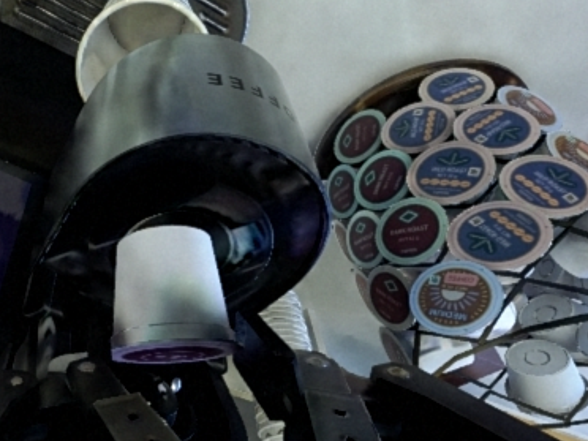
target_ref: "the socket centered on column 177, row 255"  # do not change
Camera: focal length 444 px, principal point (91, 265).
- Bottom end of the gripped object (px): (162, 243)
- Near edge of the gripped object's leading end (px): (162, 224)
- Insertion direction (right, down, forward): [0.09, -0.75, 0.66]
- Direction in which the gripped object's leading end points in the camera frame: [-0.03, -0.94, 0.34]
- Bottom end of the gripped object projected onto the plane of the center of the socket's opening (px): (162, 213)
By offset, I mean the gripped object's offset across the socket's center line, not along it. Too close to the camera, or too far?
Too close.
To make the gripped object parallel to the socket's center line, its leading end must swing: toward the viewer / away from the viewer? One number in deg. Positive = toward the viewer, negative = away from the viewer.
-22.4
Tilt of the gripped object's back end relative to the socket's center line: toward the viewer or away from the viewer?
Away
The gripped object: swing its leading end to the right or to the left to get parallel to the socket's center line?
Right
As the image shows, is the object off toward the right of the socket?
No
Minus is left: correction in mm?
6.1 mm
